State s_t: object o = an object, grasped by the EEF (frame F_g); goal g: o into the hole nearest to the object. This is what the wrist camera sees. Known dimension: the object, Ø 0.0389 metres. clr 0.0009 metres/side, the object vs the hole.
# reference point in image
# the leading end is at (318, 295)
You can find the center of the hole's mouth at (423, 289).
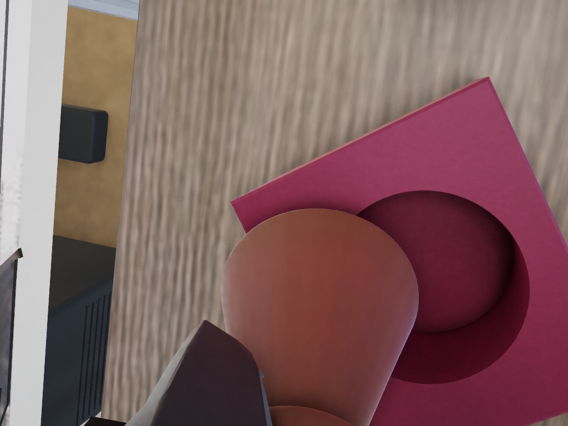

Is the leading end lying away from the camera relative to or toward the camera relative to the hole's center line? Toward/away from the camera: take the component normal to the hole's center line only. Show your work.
Leading end at (318, 295), hole at (423, 289)
Gap along the axis ≈ 7.8 mm
Pushed straight in, it lands at (325, 284)
Its miss has a component of 28.6 px away from the camera
Scale that way ≈ 4.63 px/mm
Offset = 28.6 / 4.63 = 6.2 mm
So: Away
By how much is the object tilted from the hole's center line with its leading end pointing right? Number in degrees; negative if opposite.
-11
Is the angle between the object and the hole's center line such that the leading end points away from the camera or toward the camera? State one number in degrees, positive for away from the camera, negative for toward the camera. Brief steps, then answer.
If it were straight, the object would be seen about 20° from end-on
It's seen about 32° from end-on
Its tail end leans 32 - 20 = 12° away from the camera, so its leading end points toward the camera
So: -12
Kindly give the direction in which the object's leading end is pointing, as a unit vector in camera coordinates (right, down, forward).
[0.11, -0.43, 0.90]
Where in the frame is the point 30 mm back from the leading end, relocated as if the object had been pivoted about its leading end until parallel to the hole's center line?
(284, 351)
